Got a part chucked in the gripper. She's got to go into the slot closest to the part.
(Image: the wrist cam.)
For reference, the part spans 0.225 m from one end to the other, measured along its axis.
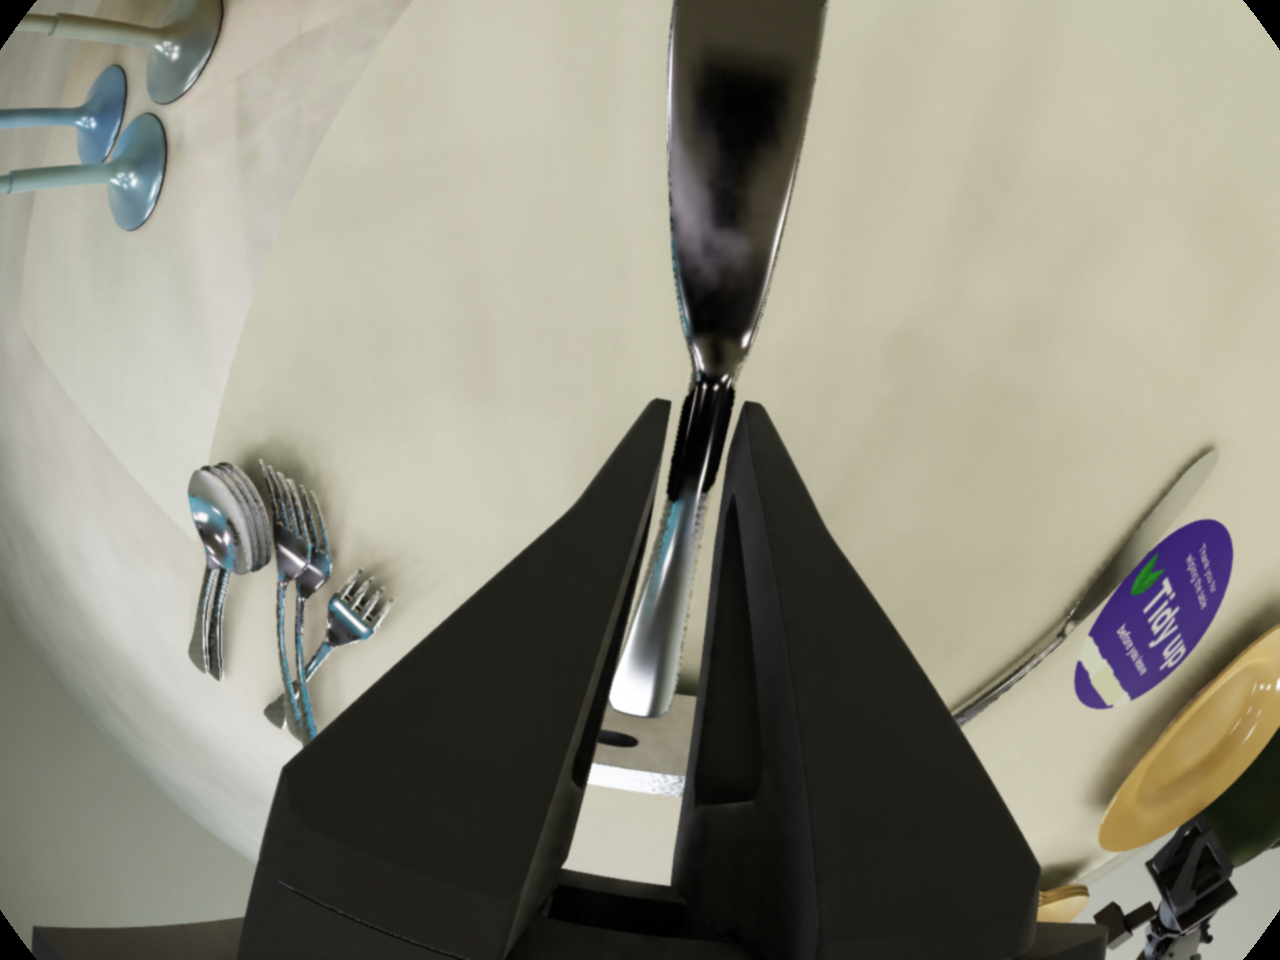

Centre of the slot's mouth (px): (610, 738)
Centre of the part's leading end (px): (635, 714)
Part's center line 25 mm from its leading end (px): (645, 674)
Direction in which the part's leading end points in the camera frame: [-0.11, 0.78, 0.62]
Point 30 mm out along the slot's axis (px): (617, 702)
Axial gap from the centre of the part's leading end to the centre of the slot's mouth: 32.1 mm
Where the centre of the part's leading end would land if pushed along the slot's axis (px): (626, 751)
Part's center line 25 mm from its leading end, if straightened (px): (645, 675)

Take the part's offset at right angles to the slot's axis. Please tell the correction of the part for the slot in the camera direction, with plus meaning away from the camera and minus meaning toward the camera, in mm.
+4.0 mm

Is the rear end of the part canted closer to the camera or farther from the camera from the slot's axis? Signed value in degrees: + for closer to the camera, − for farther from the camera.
-1

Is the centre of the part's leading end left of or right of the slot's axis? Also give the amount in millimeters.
6.4 mm right
